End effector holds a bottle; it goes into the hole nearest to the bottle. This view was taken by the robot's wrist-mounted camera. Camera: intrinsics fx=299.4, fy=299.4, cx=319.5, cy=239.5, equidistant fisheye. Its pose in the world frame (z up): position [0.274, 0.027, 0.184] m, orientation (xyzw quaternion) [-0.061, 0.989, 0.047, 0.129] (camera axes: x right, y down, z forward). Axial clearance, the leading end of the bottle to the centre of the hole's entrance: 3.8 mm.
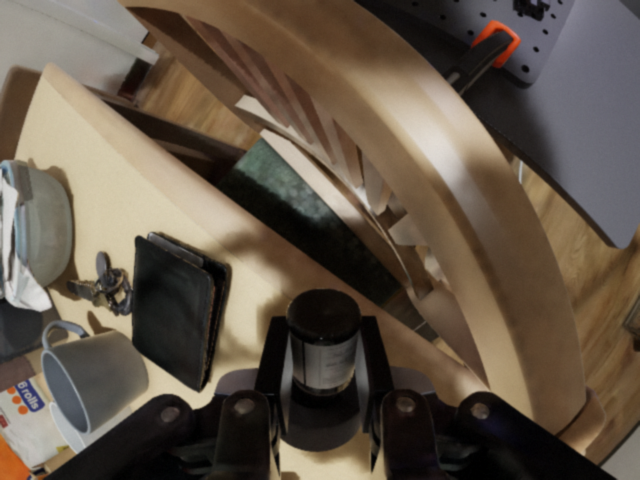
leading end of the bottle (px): [321, 383]
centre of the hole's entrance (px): [316, 384]
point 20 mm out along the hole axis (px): [316, 355]
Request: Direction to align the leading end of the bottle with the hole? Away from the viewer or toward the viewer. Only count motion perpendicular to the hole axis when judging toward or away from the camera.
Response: away
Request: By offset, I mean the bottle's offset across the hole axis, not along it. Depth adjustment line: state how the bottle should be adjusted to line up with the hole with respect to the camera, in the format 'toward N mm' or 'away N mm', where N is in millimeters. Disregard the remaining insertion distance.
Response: away 2.3 mm
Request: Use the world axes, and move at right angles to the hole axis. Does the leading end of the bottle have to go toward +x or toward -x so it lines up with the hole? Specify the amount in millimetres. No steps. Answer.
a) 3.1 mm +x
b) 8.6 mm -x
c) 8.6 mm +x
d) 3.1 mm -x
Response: a
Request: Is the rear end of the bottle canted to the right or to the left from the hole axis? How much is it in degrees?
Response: 0 degrees
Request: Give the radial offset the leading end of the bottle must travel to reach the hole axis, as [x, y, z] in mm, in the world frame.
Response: [3.1, -0.5, -1.4]
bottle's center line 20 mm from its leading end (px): [322, 356]
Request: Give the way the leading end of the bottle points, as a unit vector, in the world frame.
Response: [0.02, 0.91, -0.41]
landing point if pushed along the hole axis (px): [321, 388]
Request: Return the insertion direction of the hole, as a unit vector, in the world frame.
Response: [0.00, 0.94, -0.34]
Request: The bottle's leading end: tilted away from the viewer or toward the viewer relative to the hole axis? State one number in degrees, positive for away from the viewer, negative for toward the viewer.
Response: 4
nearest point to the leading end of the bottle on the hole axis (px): [316, 379]
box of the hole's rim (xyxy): [285, 362, 346, 408]
